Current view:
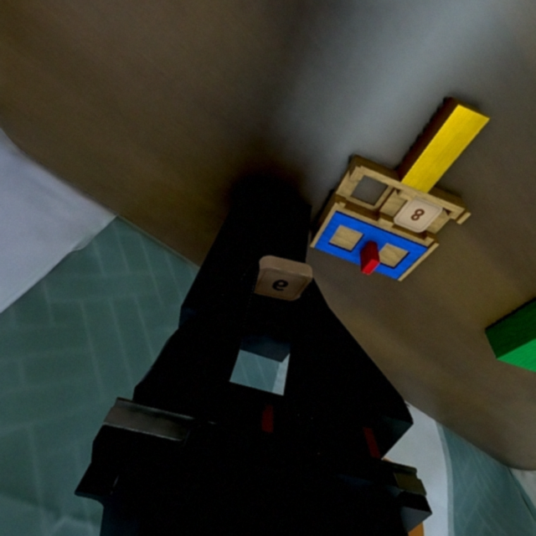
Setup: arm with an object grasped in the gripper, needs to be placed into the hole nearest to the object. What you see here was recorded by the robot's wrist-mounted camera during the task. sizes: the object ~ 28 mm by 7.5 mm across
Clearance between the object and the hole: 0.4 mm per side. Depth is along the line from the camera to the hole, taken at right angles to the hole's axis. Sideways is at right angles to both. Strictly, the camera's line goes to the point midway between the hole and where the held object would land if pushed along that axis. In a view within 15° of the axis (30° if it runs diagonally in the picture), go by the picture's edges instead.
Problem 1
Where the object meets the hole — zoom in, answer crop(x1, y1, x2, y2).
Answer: crop(220, 230, 330, 340)
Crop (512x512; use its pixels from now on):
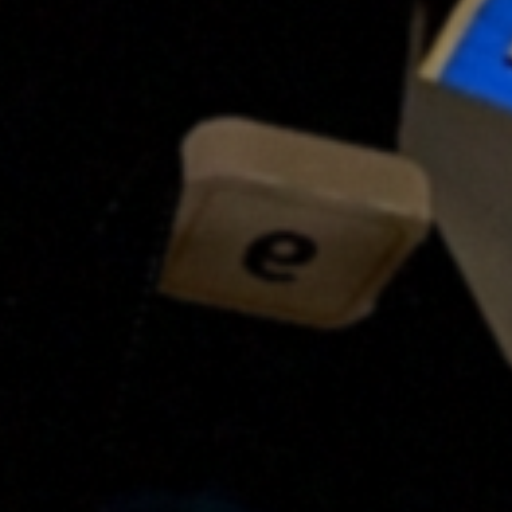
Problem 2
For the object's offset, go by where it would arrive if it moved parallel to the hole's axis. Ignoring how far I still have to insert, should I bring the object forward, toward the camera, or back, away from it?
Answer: I should bring it forward.
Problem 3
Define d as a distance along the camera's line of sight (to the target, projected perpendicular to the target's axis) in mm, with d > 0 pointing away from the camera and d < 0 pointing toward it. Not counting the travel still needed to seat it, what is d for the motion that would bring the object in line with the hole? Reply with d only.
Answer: -1.9
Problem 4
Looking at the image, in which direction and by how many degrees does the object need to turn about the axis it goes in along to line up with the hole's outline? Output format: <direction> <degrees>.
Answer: clockwise 8
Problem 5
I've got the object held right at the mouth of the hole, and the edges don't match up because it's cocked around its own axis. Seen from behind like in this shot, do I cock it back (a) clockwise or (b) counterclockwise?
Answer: a
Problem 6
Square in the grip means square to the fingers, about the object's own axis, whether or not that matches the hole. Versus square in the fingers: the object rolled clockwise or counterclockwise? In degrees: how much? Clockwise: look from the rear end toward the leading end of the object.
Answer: counterclockwise, 6°
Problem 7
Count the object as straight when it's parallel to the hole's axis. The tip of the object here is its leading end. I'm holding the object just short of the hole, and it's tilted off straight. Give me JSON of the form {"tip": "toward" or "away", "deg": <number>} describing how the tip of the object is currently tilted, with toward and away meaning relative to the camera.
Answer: {"tip": "away", "deg": 8}
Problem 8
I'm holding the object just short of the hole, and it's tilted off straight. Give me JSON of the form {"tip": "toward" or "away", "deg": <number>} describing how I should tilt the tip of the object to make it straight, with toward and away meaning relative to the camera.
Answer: {"tip": "toward", "deg": 8}
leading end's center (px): (245, 287)
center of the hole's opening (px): (221, 299)
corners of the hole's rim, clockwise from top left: (119, 238), (333, 311), (326, 362), (103, 287)
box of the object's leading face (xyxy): [146, 241, 339, 334]
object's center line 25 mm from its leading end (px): (312, 178)
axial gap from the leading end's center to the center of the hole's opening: 1.7 mm
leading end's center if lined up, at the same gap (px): (226, 291)
